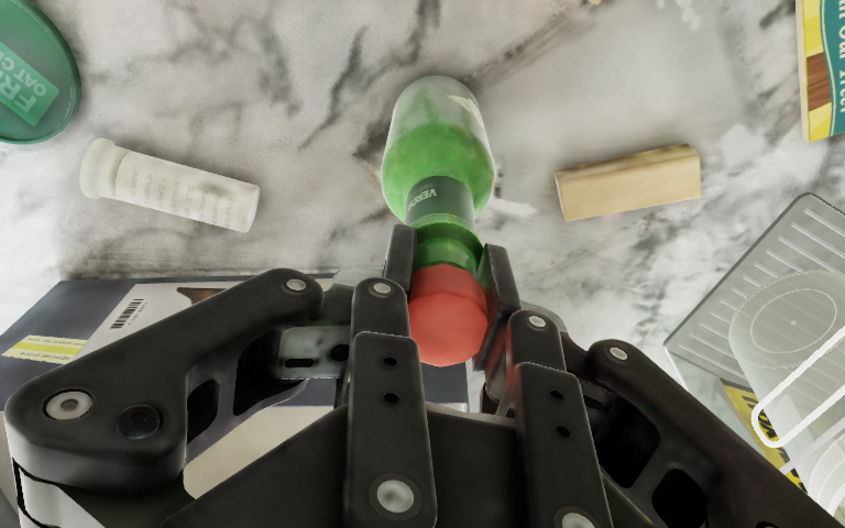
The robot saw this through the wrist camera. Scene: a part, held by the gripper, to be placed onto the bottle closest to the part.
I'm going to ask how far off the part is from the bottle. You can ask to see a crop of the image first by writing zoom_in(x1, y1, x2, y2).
zoom_in(390, 240, 510, 360)
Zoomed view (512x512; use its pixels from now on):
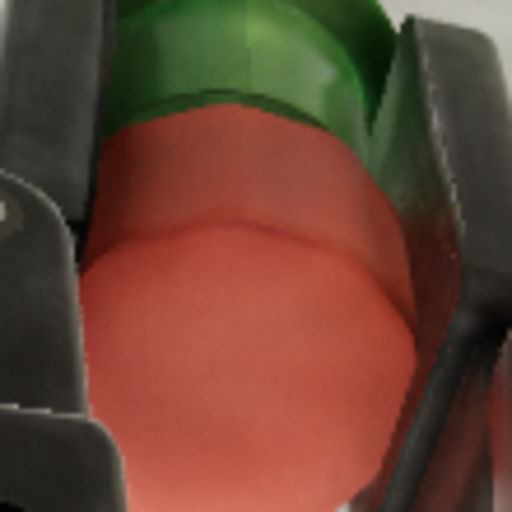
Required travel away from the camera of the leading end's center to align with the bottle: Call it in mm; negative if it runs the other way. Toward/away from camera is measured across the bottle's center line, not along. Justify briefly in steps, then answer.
Leading end at (221, 263), bottle at (218, 221)
Gap along the axis ≈ 4.3 mm
Pushed straight on, it lands at (221, 226)
Its miss has a component of 5.4 px away from the camera
Scale that way ≈ 12.47 px/mm
Offset = 5.4 / 12.47 = 0.4 mm
=> -0.4
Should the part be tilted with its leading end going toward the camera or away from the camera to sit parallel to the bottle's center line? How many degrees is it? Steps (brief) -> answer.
If it were straight, the part would be seen about 35° from end-on
It's seen about 31° from end-on
Its back end leans 35 - 31 = 4° toward the camera, so its leading end points away from the camera
=> 4 degrees toward
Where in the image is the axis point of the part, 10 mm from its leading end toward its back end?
(225, 347)
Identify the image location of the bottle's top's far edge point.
(220, 345)
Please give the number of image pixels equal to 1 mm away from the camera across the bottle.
12.5
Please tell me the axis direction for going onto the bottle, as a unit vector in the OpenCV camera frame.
[0.02, -0.52, 0.86]
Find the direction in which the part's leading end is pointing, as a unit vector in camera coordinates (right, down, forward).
[0.01, -0.45, 0.89]
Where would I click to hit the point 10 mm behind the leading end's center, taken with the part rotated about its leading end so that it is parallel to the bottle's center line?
(223, 357)
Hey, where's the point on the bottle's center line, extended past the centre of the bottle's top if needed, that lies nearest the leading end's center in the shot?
(218, 258)
